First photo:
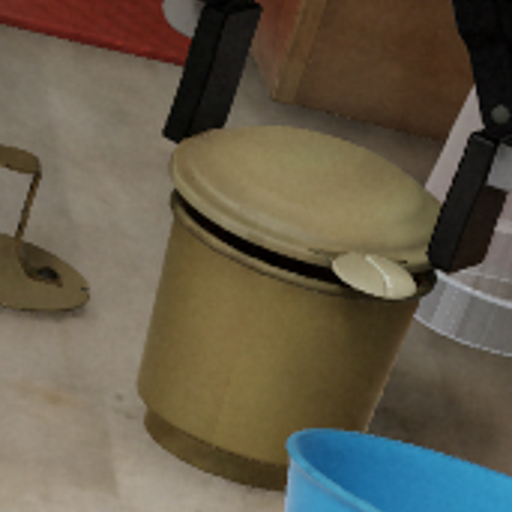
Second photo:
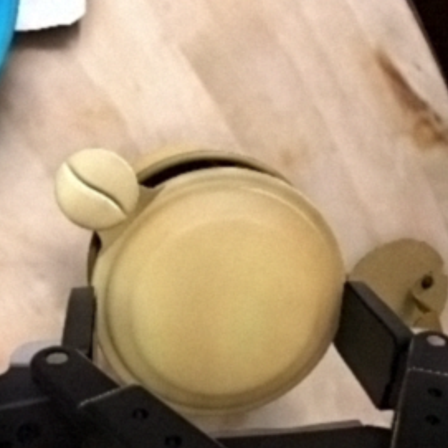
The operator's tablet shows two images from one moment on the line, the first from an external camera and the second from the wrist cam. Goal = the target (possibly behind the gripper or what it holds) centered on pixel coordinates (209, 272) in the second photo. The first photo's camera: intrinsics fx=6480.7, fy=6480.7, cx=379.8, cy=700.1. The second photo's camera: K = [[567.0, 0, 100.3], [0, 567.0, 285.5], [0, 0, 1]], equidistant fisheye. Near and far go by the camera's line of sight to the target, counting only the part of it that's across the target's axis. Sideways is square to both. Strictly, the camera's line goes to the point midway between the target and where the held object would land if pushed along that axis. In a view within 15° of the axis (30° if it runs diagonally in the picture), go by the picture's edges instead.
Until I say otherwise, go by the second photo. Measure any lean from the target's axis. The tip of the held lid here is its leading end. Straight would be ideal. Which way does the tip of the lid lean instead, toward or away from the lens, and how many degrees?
Away from the lens, 5°

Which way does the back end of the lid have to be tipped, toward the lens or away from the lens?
Away from the lens

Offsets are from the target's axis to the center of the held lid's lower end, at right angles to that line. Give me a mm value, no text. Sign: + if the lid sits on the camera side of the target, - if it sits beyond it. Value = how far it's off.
-6.5
